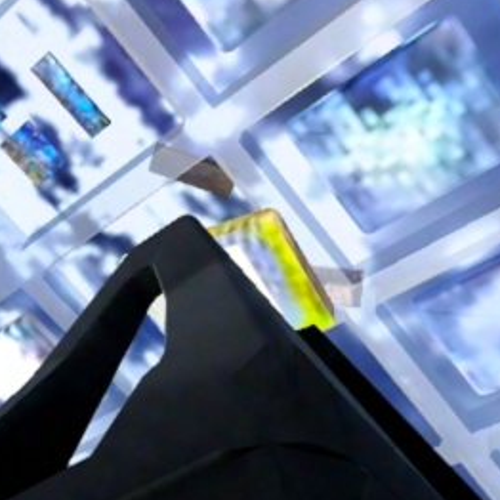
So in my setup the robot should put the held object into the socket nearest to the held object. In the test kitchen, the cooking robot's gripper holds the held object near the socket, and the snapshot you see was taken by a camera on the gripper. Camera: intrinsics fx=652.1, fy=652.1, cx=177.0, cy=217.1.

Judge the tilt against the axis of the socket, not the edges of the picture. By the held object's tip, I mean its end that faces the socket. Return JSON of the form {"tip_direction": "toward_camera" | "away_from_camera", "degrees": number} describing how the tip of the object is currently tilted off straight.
{"tip_direction": "toward_camera", "degrees": 11.2}
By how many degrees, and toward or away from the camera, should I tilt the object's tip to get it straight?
11.2 degrees, away from the camera.
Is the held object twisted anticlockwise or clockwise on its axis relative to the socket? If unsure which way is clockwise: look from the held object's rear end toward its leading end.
Clockwise
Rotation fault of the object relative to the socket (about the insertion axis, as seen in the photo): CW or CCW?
CW
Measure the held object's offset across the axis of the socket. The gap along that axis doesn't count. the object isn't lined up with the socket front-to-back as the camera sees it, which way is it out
forward, toward the camera
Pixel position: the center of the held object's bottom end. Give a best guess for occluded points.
[227, 280]
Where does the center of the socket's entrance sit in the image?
[176, 286]
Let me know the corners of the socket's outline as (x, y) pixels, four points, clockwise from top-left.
[38, 274], [210, 153], [328, 298], [150, 392]
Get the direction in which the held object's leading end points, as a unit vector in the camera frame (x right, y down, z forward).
[0.20, -0.62, 0.76]
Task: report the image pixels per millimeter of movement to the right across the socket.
5.0
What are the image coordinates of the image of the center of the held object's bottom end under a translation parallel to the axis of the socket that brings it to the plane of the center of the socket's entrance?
[230, 265]
